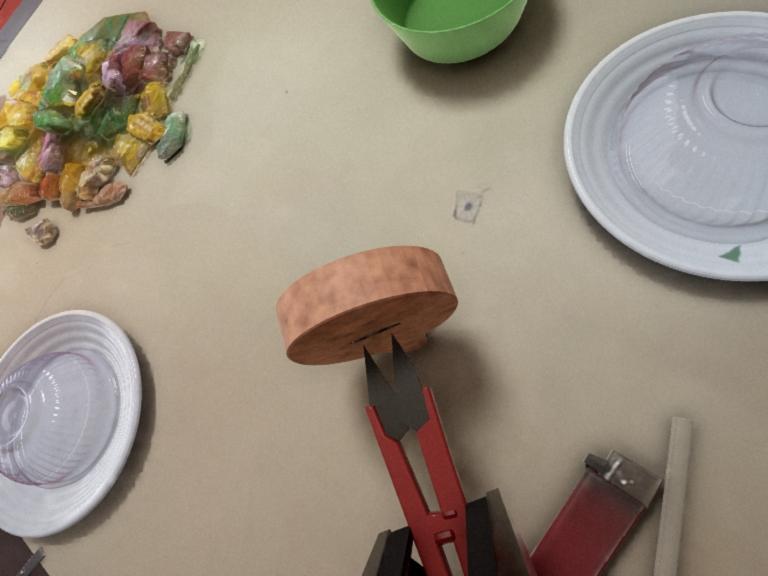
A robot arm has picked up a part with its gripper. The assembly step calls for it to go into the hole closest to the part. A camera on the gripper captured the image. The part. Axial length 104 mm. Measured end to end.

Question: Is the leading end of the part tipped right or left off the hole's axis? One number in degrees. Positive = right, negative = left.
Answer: -1

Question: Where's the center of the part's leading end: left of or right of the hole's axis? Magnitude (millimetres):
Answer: right, 0.2 mm
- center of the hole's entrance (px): (375, 333)
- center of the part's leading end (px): (377, 338)
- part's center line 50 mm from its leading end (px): (423, 474)
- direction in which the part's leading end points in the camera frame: [-0.32, -0.88, 0.34]
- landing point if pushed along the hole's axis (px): (375, 331)
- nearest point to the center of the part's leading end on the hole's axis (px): (377, 340)
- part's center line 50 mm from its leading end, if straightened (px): (421, 475)
